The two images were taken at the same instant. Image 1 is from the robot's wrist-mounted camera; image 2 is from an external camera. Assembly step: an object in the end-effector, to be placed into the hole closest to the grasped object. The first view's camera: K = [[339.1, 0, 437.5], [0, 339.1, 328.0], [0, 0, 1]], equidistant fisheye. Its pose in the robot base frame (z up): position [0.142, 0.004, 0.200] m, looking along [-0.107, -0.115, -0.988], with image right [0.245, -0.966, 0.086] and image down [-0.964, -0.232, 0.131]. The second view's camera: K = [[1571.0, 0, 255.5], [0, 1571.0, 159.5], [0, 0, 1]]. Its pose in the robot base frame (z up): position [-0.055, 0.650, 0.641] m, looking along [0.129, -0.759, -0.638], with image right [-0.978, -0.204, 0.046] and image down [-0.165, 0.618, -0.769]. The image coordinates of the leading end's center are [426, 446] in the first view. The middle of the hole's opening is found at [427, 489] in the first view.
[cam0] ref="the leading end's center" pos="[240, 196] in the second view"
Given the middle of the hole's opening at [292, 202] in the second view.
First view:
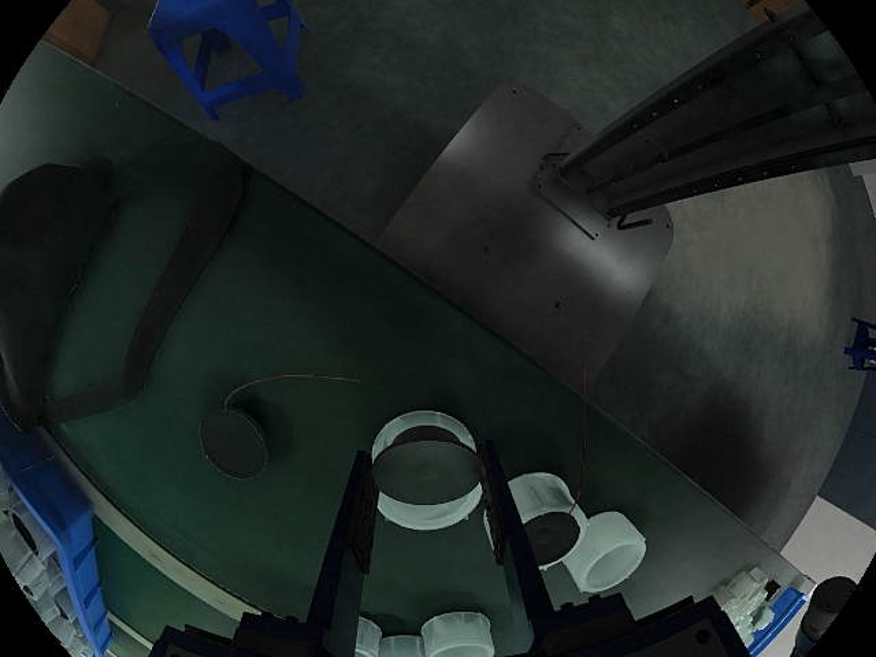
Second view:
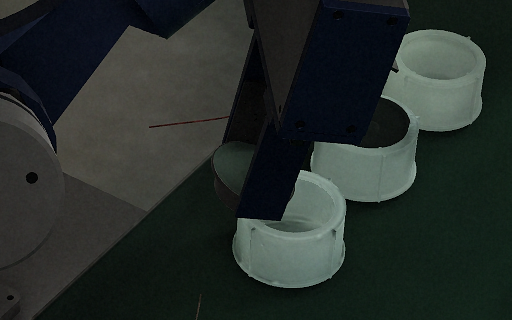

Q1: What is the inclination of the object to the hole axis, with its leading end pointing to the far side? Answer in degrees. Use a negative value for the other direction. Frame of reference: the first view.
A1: -21
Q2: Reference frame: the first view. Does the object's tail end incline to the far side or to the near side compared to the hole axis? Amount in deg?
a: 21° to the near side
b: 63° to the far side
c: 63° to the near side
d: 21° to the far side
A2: d
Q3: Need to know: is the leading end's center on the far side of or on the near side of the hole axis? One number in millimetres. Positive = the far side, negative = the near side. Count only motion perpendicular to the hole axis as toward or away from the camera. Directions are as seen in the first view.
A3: -30.3
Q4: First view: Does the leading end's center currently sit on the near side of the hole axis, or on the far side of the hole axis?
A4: near side
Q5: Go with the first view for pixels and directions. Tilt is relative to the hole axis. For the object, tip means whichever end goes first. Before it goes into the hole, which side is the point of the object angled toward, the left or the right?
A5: It's angled toward the right.
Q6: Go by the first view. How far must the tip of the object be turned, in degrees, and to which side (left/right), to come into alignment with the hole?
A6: 3 degrees, left
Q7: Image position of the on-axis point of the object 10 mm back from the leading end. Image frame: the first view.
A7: [426, 461]
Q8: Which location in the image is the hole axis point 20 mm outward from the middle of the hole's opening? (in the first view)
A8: [429, 511]
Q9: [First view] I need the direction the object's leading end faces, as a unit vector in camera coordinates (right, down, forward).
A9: [-0.06, -0.48, 0.88]
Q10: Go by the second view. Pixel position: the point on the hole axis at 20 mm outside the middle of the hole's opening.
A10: [294, 176]
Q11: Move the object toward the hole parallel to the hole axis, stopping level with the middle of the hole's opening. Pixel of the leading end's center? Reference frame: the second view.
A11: [240, 203]
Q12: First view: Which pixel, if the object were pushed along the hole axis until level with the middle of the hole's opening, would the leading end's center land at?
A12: [425, 441]
